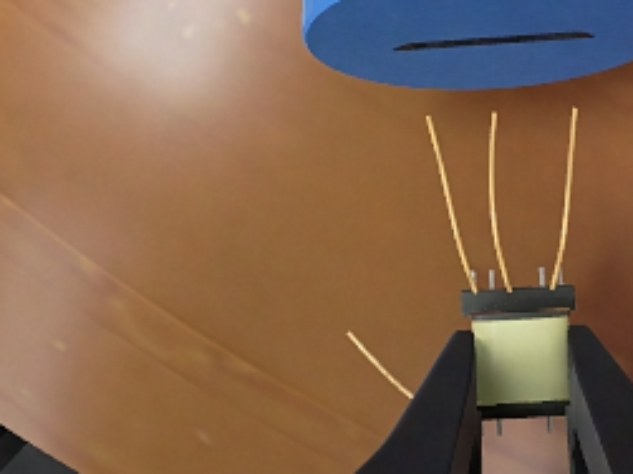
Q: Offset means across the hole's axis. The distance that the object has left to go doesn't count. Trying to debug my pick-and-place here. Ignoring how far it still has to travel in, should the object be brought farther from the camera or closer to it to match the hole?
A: Closer
